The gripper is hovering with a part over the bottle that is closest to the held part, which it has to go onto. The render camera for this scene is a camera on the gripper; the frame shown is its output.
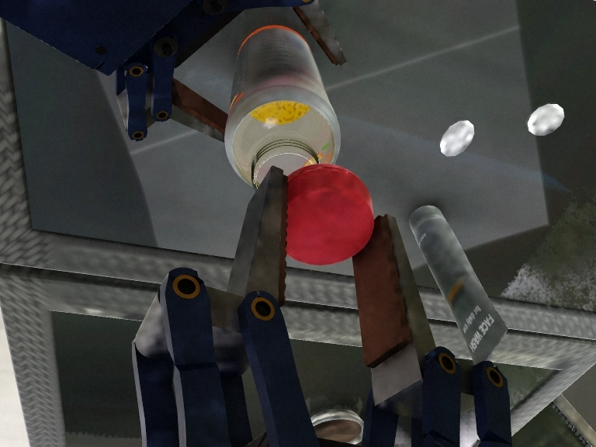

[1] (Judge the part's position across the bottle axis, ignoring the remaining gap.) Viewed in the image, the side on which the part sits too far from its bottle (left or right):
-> Right
